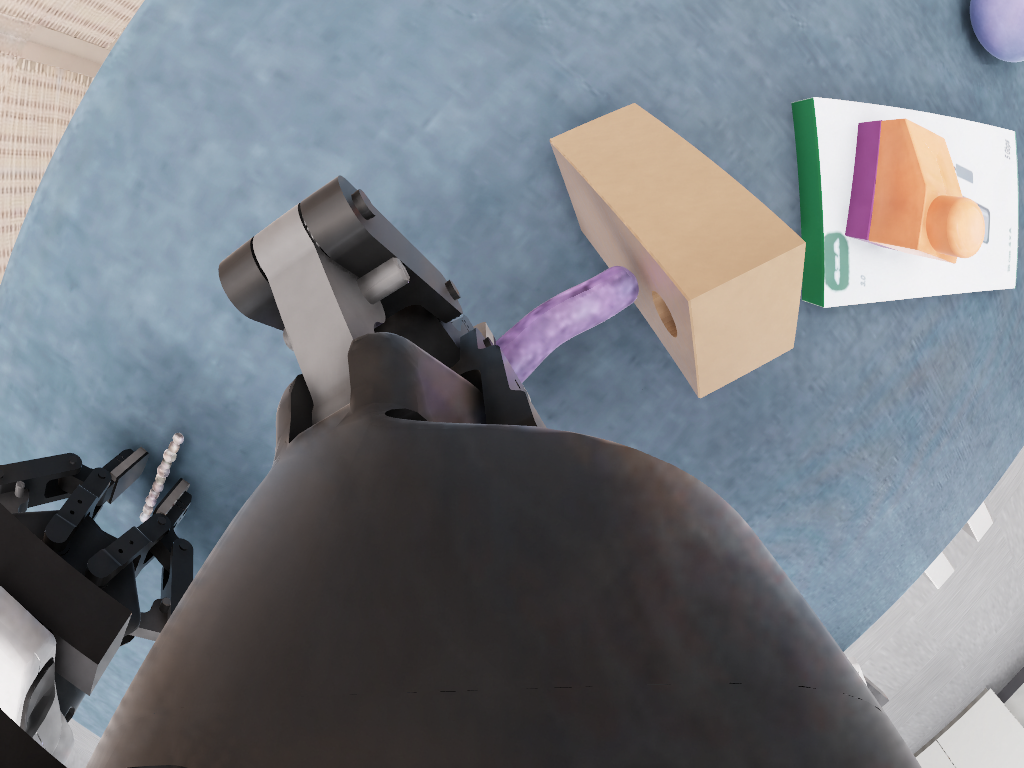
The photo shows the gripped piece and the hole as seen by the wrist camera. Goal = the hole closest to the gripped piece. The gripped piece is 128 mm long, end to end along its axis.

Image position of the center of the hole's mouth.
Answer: (664, 314)

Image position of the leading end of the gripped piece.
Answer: (634, 278)

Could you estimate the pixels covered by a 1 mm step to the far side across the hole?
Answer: 0.7

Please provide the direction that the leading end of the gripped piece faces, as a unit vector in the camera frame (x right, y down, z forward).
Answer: [0.86, -0.51, 0.09]

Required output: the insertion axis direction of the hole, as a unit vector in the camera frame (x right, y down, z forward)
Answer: [0.89, -0.44, -0.09]

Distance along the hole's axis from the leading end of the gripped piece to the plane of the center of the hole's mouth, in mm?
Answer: 3 mm

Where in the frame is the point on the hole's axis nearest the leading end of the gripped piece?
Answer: (658, 317)

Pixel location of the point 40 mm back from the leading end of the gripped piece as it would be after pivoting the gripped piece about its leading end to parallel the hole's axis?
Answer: (532, 329)

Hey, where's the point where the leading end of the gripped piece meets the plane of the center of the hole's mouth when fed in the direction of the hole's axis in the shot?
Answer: (640, 275)

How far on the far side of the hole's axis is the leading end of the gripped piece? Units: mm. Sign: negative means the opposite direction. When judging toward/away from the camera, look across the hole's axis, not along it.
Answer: 7

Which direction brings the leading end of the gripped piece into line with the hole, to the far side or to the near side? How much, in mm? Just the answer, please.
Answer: Near side, 7 mm

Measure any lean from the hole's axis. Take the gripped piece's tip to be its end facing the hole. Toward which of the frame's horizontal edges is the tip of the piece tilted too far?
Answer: Toward the top edge

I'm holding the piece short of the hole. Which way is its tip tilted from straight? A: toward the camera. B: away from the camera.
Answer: B

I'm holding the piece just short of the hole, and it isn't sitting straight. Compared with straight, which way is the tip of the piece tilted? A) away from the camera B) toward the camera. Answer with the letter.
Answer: A

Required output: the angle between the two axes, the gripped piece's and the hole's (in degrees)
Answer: 11 degrees
